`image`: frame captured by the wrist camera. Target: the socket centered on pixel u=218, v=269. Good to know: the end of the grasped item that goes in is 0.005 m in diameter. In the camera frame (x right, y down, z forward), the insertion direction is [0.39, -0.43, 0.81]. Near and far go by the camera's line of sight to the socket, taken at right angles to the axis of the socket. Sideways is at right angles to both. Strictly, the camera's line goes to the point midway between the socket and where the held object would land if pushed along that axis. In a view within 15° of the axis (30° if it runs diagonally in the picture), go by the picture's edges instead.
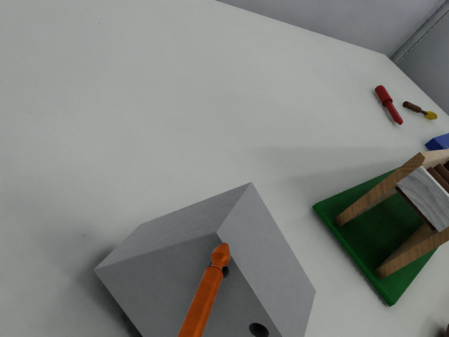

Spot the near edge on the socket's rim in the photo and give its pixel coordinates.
(223, 262)
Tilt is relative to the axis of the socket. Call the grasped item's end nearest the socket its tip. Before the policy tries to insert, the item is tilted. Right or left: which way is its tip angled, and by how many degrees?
Left, 8 degrees
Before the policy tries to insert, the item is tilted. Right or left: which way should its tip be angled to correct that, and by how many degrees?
Right, 8 degrees
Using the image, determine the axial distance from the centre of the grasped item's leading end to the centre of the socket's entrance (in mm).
1.6 mm
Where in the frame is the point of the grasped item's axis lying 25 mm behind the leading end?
(197, 315)
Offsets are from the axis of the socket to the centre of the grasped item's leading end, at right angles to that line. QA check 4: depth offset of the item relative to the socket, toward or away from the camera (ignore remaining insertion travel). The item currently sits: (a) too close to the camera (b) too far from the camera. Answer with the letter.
a
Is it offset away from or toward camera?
Toward
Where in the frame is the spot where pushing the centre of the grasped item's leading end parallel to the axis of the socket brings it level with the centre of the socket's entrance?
(227, 241)
